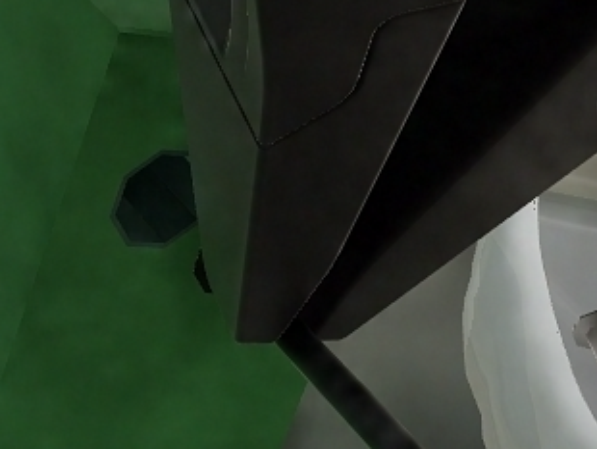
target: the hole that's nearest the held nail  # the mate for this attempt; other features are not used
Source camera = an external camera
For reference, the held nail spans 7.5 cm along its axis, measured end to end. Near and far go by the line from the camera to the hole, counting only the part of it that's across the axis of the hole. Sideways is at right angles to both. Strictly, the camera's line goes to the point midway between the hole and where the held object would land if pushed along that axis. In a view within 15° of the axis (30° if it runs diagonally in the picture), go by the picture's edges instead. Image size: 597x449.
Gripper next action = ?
Tilt the held nail's tail end 16 deg away from the camera, pivoting on its leading end. Then push it straight in.
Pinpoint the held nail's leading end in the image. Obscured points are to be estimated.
(222,261)
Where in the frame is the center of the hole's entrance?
(163,199)
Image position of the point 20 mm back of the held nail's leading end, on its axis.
(300,345)
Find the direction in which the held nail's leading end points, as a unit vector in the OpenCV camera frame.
[-0.26, -0.22, 0.94]
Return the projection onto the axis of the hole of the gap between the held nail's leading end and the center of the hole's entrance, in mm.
12
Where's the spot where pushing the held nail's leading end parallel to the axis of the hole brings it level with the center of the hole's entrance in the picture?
(165,199)
